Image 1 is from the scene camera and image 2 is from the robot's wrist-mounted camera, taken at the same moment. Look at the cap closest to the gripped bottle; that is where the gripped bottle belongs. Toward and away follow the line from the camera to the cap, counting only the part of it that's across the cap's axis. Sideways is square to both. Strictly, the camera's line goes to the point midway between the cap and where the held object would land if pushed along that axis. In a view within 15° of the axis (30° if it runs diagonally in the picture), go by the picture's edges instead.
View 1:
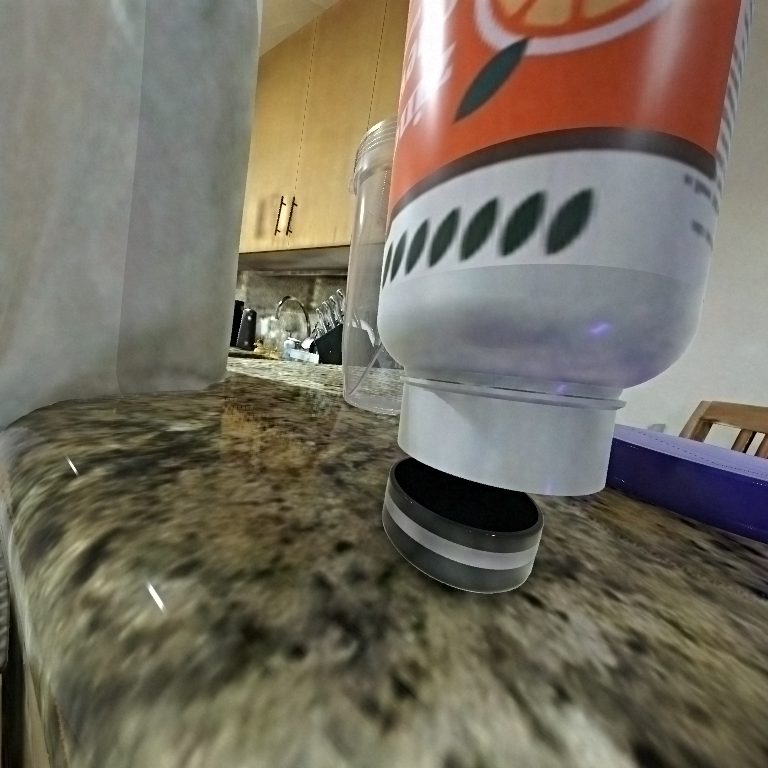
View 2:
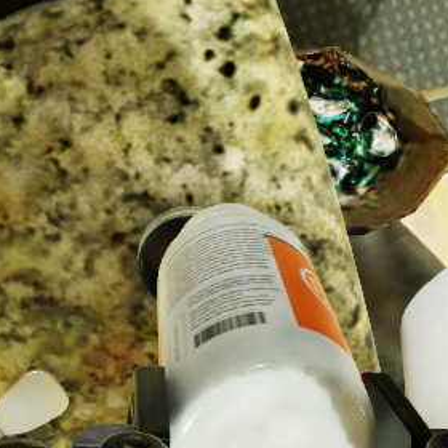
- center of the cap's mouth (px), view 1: (461, 485)
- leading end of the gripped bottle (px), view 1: (487, 451)
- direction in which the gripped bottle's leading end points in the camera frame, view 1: [-0.11, 0.99, 0.06]
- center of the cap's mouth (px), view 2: (190, 265)
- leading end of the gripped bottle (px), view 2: (227, 251)
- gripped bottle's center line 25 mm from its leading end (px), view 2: (235, 285)
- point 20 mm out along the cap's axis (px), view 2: (192, 286)
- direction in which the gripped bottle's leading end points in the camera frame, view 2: [0.00, -0.56, 0.83]
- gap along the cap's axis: 15.8 mm
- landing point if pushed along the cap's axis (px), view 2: (224, 236)
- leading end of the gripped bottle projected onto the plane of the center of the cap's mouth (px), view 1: (471, 523)
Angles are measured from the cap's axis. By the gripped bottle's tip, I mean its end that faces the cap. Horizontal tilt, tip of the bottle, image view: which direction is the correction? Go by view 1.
Left
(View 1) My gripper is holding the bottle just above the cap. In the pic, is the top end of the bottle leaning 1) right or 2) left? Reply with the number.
2
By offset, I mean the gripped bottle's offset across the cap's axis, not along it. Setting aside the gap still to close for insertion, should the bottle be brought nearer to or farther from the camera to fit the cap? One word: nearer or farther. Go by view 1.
farther
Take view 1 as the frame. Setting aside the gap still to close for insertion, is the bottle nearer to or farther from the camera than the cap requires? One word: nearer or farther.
nearer
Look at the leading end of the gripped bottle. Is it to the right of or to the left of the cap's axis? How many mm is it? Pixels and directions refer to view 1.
4.0 mm right
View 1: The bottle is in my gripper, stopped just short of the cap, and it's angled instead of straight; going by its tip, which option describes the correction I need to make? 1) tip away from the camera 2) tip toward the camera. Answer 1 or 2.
1
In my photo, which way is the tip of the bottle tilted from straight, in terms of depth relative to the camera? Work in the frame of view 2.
Toward the camera
